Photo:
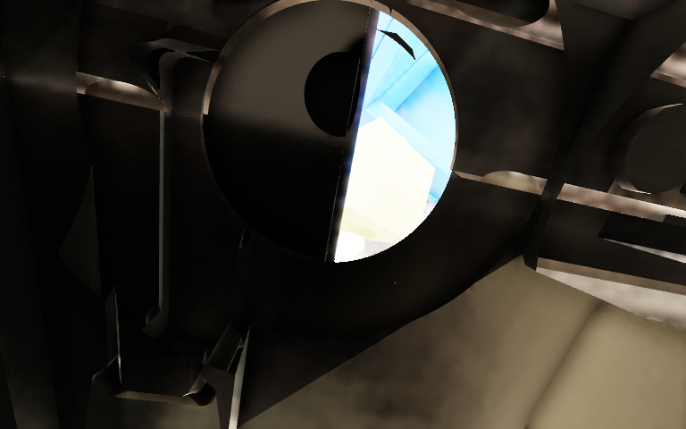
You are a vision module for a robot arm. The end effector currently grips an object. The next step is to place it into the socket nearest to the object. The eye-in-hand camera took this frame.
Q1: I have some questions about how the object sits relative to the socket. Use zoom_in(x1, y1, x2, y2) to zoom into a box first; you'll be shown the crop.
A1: zoom_in(280, 170, 400, 290)
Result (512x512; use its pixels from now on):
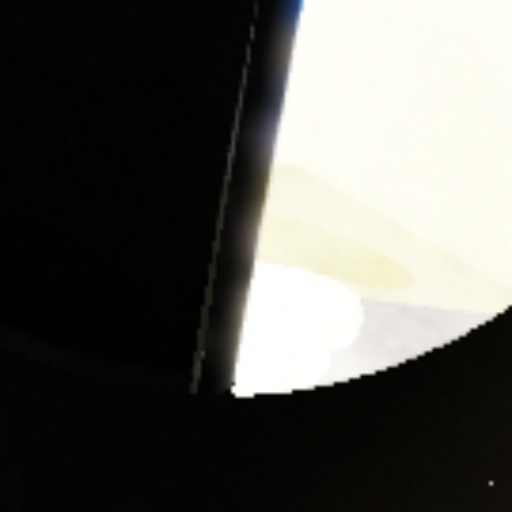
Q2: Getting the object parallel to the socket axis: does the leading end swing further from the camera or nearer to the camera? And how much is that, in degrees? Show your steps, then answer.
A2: If it were straight, the object would be seen about 81° from end-on
It's seen about 76° from end-on
Its tail end leans 81 - 76 = 5° nearer to the camera, so its leading end points further from the camera
So: 5° nearer
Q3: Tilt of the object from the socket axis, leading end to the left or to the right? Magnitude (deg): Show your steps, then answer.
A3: Leading end at (263, 288)
10 mm back along its center line: (250, 369)
If it were straight, that would be at (236, 366)
The difference has a component of 14.3 px to the right
At about 8.36 px/mm, that's 14.3 / 8.36 = 1.7 mm
Its tail end leans asin(1.7 / 10) = 10° that way, so its leading end points to the left
So: 10° left
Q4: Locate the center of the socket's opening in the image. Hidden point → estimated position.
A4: (307, 249)
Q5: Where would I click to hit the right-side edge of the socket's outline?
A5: (412, 285)
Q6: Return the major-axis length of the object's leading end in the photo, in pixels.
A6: 201
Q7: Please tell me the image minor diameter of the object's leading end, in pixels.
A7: 49
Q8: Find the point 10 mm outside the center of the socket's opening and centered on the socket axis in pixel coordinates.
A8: (281, 326)
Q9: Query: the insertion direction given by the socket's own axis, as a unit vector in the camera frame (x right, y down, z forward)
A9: [0.32, -0.91, 0.24]
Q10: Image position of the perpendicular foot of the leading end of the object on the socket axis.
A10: (291, 297)
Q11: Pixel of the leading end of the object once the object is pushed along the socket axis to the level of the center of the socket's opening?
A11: (279, 240)
